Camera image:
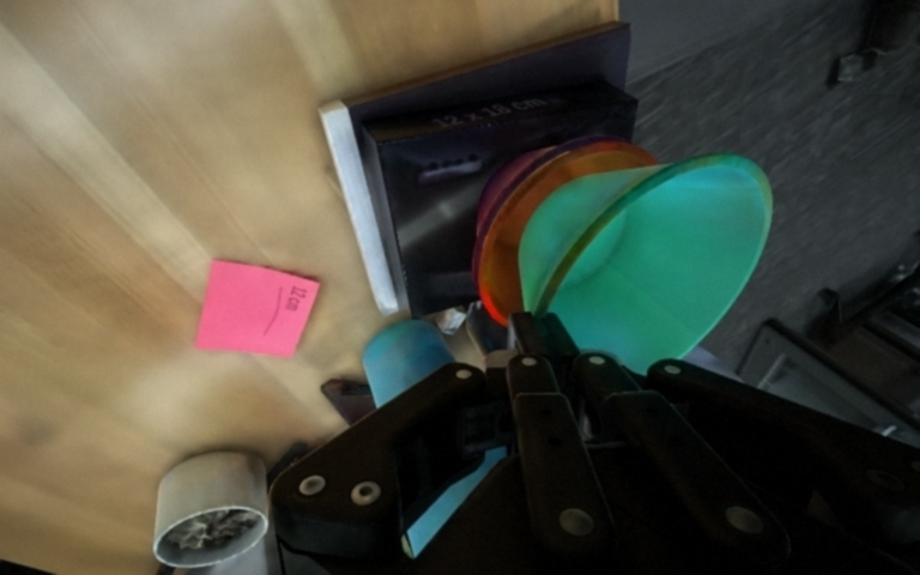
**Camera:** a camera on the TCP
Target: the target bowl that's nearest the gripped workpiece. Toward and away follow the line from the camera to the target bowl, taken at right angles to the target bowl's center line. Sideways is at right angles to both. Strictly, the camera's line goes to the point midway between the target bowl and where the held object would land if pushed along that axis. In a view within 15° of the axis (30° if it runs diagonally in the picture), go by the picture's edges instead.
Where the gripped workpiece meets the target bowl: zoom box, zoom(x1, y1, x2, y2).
zoom(320, 0, 760, 440)
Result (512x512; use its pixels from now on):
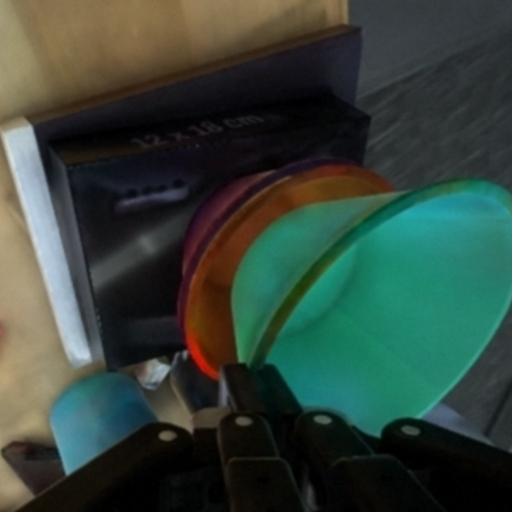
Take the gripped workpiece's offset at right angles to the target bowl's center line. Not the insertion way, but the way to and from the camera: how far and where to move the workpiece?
26.6 mm farther from the camera
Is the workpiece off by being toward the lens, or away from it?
Toward the lens, 26.6 mm.
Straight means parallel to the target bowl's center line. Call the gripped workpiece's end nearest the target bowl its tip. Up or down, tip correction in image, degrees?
Up 2.6°
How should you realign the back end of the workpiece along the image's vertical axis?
Tilt it down
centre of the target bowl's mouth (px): (300,291)
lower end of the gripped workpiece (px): (293,273)
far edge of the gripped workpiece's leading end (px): (326,303)
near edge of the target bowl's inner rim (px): (233,232)
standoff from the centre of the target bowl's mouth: 12.6 mm
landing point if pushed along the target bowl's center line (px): (277,259)
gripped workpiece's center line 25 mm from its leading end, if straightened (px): (329,305)
